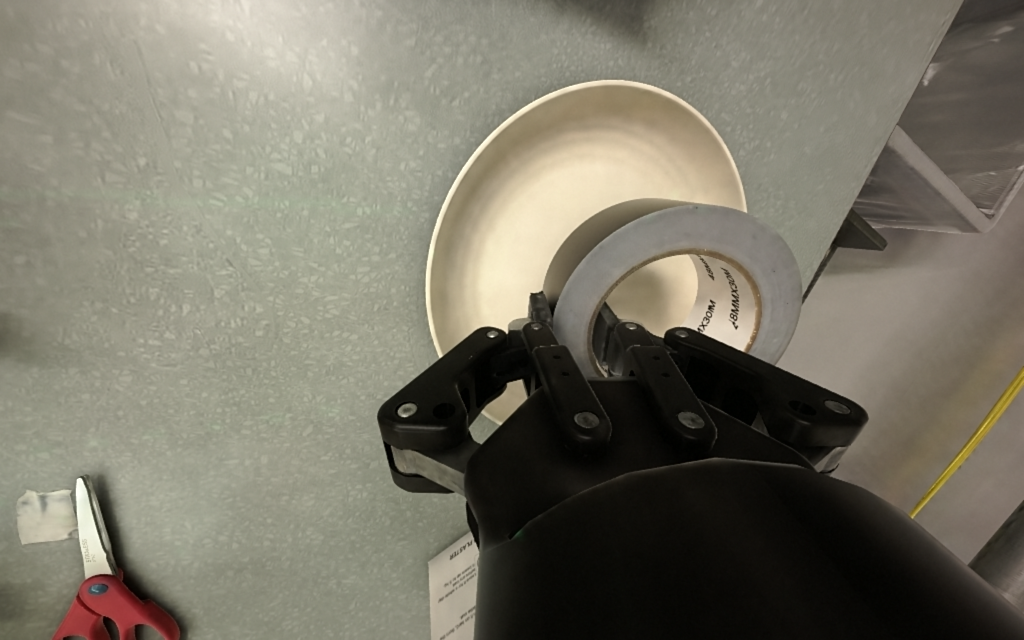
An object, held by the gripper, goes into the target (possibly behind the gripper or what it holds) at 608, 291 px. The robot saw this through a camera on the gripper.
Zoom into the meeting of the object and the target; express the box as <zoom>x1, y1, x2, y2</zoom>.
<zoom>250, 0, 850, 600</zoom>
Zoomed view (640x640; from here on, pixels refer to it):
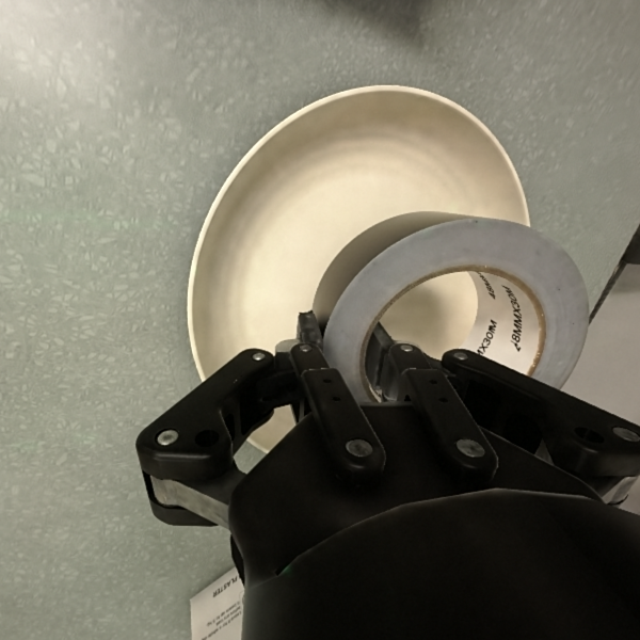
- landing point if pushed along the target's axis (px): (382, 306)
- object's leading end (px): (410, 317)

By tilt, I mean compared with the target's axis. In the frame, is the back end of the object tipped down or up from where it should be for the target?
down
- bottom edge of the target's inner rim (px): (312, 465)

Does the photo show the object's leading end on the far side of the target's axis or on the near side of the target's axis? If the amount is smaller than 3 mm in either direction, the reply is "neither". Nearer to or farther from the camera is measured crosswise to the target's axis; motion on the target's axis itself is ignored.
neither

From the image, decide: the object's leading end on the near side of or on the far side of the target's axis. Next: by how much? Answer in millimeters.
1 mm to the near side
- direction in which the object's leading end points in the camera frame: [0.00, -0.41, 0.91]
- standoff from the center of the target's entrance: 28 mm
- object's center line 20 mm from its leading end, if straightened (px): (434, 326)
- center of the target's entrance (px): (382, 311)

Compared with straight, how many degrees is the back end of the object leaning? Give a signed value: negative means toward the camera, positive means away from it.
-14.1°
